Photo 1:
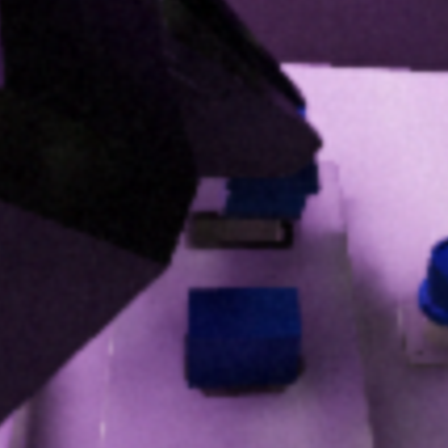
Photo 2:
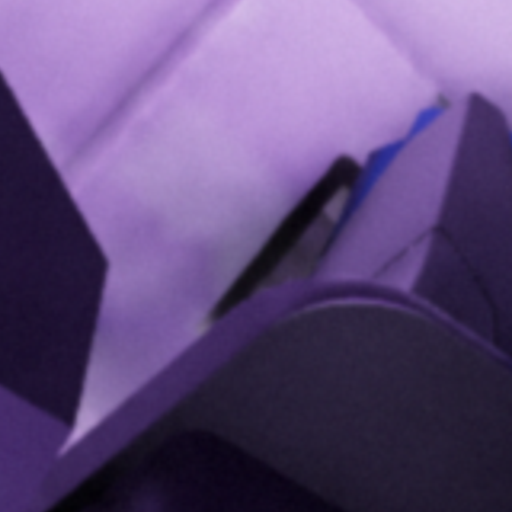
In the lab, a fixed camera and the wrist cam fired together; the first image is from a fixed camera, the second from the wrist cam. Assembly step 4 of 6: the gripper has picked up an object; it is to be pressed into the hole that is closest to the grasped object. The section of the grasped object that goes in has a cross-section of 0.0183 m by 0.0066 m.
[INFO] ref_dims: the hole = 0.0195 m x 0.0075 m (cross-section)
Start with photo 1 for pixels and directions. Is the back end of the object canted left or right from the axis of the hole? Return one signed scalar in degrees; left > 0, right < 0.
-11
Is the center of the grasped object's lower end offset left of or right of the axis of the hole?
right
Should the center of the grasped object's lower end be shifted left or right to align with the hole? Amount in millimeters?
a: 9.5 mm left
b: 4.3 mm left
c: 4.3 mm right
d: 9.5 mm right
b
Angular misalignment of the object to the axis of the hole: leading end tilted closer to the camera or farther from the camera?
closer
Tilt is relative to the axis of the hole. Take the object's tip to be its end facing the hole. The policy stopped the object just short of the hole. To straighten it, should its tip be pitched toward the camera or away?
Its tip should be pitched away from the camera.
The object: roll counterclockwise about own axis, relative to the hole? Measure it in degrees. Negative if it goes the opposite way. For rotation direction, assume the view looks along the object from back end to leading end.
9
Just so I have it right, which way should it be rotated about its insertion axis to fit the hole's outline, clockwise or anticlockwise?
Clockwise
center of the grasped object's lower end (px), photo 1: (259, 210)
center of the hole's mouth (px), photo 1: (238, 229)
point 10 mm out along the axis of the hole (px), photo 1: (239, 198)
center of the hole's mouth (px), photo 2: (311, 276)
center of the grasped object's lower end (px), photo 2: (359, 241)
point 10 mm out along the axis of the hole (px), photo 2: (359, 280)
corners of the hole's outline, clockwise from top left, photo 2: (344, 181), (390, 230), (276, 374), (226, 326)
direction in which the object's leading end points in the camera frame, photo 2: [-0.63, 0.24, 0.74]
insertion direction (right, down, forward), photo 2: [-0.57, 0.06, 0.82]
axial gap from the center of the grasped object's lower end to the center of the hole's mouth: 5.7 mm
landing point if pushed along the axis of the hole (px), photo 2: (332, 240)
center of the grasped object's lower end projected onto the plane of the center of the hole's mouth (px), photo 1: (258, 227)
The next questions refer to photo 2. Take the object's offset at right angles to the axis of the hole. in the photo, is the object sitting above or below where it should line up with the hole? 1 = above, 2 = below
1
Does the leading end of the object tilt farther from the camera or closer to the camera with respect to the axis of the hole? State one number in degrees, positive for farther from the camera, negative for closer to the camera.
-4
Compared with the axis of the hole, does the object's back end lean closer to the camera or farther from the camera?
farther
